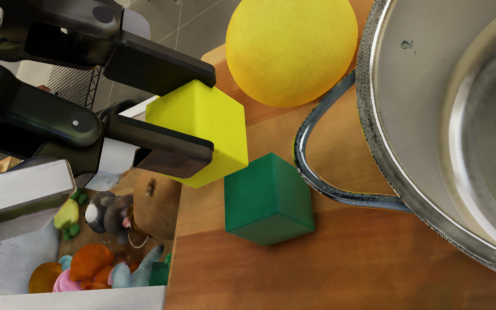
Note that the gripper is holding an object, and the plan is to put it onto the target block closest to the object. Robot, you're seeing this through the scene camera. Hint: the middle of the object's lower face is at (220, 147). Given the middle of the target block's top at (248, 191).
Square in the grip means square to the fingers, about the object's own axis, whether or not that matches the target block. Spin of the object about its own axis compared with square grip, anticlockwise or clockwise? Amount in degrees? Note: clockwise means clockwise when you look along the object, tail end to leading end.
5° anticlockwise
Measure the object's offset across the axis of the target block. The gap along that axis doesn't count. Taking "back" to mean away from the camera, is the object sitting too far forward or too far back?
too far back
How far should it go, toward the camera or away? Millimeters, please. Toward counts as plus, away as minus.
+9 mm
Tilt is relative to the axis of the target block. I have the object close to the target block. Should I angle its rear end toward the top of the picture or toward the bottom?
Top
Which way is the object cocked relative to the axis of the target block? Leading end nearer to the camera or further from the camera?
further
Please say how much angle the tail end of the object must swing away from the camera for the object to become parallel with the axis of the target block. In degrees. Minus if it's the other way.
3
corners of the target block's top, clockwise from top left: (222, 173), (272, 150), (278, 212), (223, 232)
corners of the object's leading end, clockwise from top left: (195, 131), (244, 105), (249, 166), (196, 189)
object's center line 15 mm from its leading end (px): (195, 134)
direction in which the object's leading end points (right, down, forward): [0.62, 0.34, 0.71]
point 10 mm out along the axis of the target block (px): (233, 183)
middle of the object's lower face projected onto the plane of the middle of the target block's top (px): (247, 163)
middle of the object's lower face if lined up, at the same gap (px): (219, 177)
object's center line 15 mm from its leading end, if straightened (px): (195, 133)
